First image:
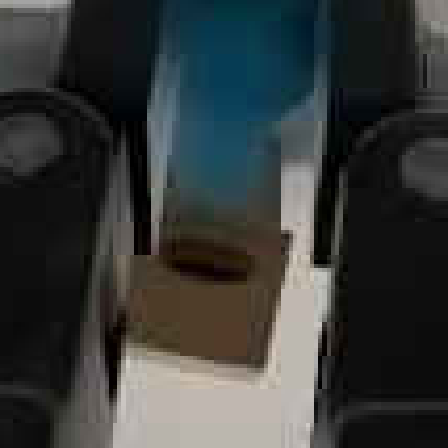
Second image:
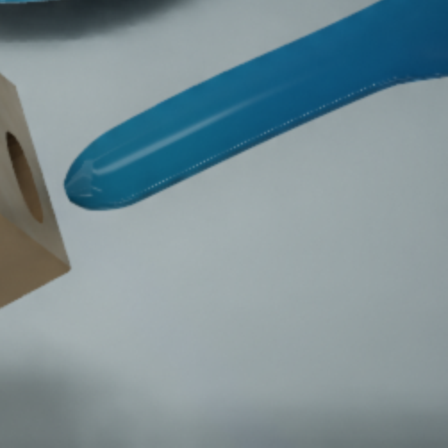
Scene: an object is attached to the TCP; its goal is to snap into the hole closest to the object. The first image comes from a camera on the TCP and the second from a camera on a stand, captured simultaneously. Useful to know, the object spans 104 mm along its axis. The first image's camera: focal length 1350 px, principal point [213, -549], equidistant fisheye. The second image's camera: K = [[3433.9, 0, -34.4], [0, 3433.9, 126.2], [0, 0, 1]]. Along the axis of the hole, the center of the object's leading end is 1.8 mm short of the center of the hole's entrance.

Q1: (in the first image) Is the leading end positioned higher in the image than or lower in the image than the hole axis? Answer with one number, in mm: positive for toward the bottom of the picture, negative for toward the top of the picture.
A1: -8.7
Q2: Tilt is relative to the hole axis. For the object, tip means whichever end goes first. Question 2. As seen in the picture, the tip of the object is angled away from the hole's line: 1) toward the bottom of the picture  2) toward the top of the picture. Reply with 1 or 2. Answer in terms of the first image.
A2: 1
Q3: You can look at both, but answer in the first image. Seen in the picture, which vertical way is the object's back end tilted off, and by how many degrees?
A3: Up, 5°
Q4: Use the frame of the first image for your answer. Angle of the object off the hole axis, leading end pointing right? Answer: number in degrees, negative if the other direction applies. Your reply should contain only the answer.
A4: -1
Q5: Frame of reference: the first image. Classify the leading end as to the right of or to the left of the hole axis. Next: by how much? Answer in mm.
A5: Right, 1.1 mm
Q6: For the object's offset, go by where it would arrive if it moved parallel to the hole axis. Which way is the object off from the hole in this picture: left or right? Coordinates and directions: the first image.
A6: right
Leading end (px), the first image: [213, 201]
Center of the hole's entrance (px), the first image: [205, 260]
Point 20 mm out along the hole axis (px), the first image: [205, 241]
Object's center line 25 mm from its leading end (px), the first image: [220, 154]
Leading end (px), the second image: [67, 192]
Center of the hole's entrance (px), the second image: [24, 177]
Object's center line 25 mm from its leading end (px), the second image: [237, 112]
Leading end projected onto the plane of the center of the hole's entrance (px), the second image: [56, 198]
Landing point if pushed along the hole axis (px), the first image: [213, 204]
